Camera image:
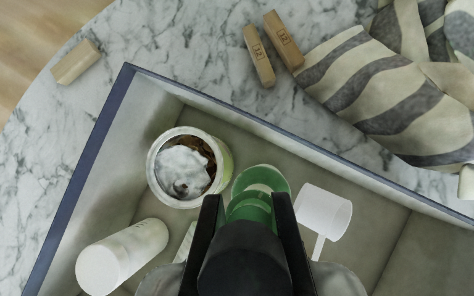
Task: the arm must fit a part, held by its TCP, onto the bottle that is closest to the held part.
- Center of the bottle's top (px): [250, 230]
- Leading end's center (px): [246, 254]
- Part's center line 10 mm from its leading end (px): [244, 279]
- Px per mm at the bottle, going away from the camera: 2.5
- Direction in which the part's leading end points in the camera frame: [0.08, -0.11, 0.99]
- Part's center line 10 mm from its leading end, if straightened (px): [241, 272]
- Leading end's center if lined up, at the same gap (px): [242, 254]
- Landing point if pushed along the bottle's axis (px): [252, 230]
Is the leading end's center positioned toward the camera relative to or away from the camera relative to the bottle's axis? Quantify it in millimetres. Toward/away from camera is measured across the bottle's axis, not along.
Toward, 0.5 mm
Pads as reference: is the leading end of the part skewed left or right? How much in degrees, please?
Right, 0.8°
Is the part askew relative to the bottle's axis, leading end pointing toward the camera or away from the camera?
Toward
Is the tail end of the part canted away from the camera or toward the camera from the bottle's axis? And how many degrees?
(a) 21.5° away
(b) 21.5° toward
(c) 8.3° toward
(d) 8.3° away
d
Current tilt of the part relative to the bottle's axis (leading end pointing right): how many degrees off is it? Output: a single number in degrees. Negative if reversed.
-7.2
